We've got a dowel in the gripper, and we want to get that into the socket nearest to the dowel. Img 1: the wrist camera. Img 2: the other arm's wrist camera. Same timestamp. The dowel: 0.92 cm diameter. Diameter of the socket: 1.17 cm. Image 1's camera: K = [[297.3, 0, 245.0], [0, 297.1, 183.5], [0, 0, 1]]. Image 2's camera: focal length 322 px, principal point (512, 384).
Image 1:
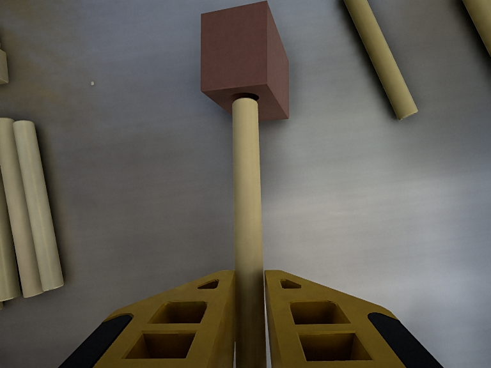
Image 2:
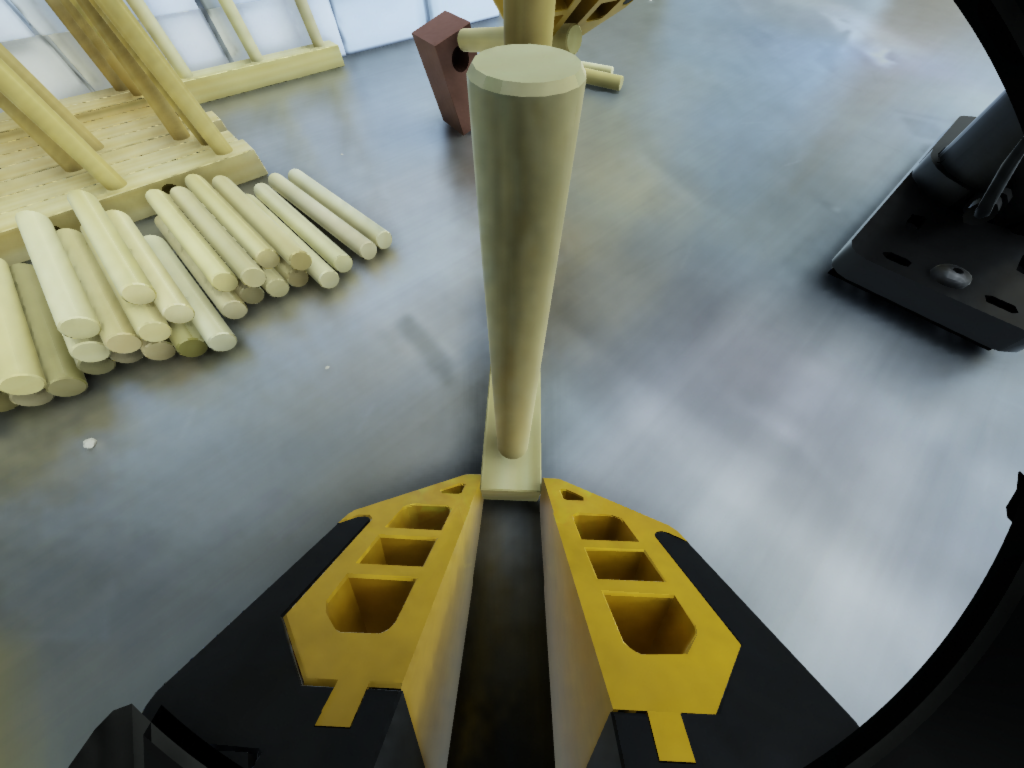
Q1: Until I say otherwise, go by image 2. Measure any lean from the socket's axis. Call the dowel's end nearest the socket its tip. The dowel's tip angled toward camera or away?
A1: away
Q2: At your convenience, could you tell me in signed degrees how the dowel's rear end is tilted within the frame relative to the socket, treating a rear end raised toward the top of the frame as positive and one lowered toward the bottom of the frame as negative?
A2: +10°
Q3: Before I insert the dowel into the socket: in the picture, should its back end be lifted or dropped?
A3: Dropped
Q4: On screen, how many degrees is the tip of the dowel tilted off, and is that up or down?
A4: 10°, down
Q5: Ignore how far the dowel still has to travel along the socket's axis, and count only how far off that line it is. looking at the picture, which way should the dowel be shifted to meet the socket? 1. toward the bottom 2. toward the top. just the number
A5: 1
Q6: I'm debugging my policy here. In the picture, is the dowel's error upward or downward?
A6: Upward
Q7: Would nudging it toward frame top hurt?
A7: Yes
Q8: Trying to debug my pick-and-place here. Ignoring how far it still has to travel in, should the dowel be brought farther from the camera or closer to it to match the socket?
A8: Farther
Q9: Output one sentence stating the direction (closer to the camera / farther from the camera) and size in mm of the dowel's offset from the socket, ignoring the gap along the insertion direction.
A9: The dowel is 3.3 mm closer to the camera.
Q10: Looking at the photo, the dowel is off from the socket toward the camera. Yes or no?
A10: Yes
